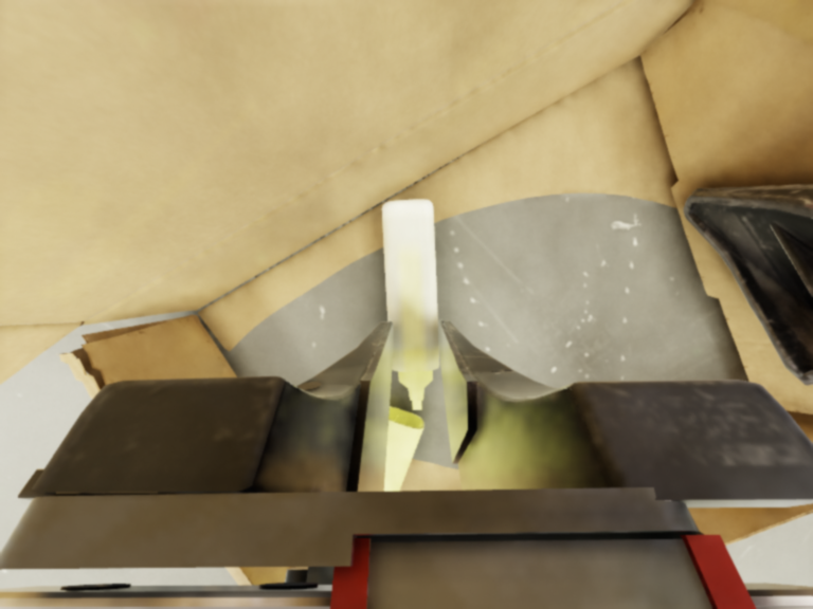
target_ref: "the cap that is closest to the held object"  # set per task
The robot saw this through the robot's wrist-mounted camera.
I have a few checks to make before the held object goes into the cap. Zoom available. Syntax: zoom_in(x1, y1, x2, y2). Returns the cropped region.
zoom_in(340, 340, 480, 480)
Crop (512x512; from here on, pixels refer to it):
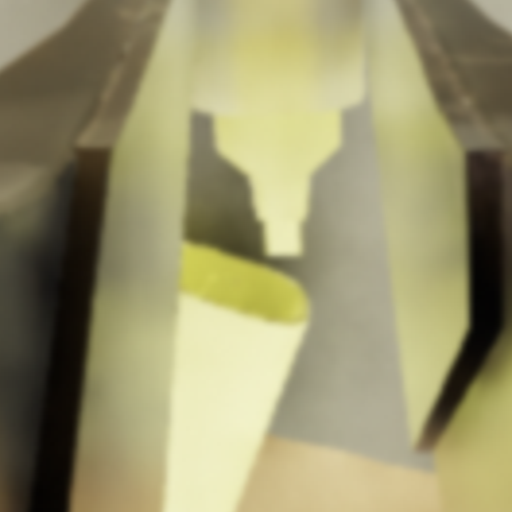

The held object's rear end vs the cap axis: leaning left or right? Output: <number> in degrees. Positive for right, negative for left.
-21

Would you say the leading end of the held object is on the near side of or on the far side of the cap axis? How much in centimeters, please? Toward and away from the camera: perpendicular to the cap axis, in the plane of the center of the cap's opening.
Near side, 1.0 cm

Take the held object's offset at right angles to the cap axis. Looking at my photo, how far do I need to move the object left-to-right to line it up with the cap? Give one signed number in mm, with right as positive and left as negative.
-5 mm
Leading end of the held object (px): (283, 253)
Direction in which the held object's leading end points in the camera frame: [0.05, 0.98, 0.17]
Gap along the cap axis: 1.2 cm
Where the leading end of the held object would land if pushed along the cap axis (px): (256, 328)
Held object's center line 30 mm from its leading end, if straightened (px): (357, 52)
